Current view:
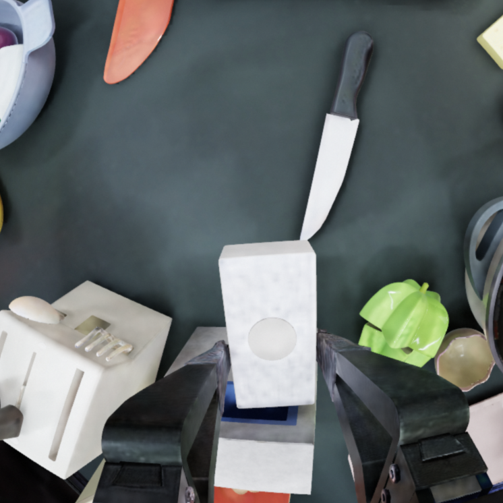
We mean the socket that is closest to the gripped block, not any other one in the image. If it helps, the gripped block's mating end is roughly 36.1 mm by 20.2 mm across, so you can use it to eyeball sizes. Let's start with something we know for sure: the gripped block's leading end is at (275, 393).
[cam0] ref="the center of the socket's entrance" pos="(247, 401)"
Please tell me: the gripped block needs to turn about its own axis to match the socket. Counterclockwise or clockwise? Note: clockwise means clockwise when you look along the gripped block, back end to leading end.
Clockwise
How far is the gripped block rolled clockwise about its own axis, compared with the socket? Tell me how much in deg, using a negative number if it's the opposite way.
-9
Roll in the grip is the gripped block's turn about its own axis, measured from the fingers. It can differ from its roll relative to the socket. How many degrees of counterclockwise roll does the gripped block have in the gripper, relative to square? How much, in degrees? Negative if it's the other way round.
-2
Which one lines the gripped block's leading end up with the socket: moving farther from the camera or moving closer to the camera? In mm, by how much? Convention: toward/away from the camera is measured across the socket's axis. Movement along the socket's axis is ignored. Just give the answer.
Farther, 2.8 mm
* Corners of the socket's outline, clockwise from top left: (213, 383), (291, 386), (286, 420), (199, 415)
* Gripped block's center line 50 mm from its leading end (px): (269, 298)
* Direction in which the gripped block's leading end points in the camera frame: [0.08, 0.90, 0.42]
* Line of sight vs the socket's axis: 51 degrees
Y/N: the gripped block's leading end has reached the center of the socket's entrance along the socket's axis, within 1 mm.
No
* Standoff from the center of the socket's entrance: 5.4 mm
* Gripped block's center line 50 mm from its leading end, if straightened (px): (269, 298)
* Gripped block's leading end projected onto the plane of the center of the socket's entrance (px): (275, 402)
